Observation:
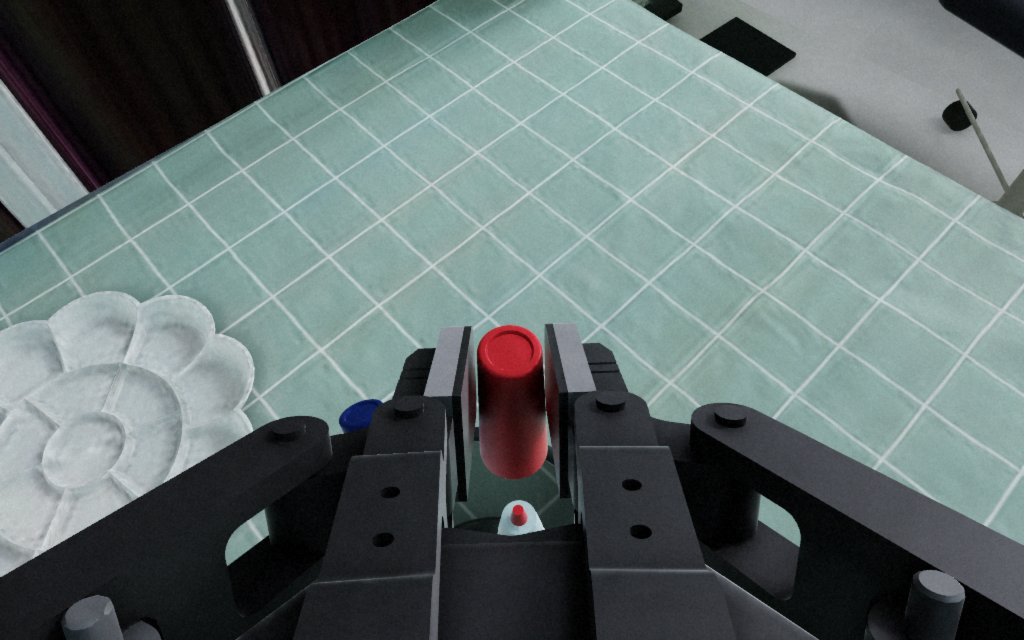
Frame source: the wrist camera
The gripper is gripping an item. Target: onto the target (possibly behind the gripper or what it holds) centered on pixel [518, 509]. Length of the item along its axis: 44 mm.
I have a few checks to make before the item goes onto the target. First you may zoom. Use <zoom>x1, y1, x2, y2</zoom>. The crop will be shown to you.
<zoom>410, 370, 580, 540</zoom>
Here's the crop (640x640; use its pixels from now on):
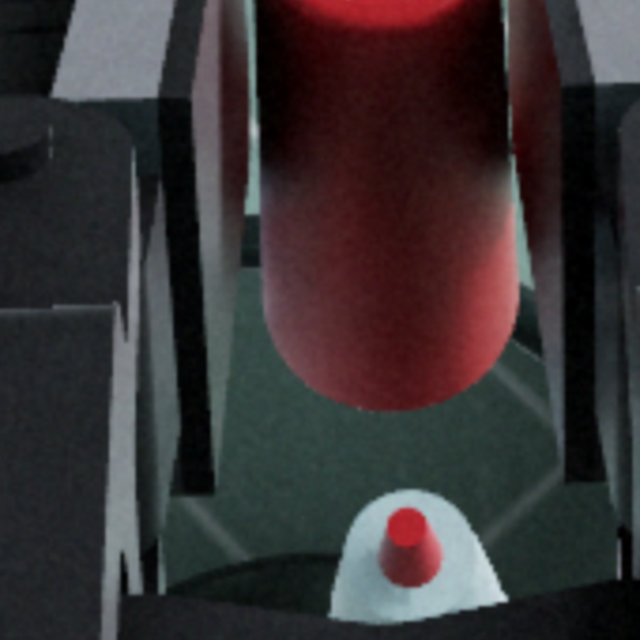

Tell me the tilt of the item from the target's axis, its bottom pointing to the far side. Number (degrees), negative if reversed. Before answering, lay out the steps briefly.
Bottom at (390, 293)
30 mm back along its center line: (380, 61)
If it were straight, that would be at (368, 93)
The difference has a component of 31.1 px to the far side
At about 15.45 px/mm, that's 31.1 / 15.45 = 2.0 mm
Its upper end leans asin(2.0 / 30) = 4° that way, so its bottom points to the near side
Answer: -4

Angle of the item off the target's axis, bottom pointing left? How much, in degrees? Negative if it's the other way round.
2

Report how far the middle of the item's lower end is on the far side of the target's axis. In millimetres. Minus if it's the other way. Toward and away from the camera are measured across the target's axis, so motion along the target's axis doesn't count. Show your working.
Bottom at (390, 293), target at (407, 526)
Gap along the axis ≈ 23.9 mm
Pushed straight on, it lands at (404, 417)
Its miss has a component of 109.5 px to the far side
Scale that way ≈ 13.19 px/mm
Offset = 109.5 / 13.19 = 8.3 mm
Answer: 8.3
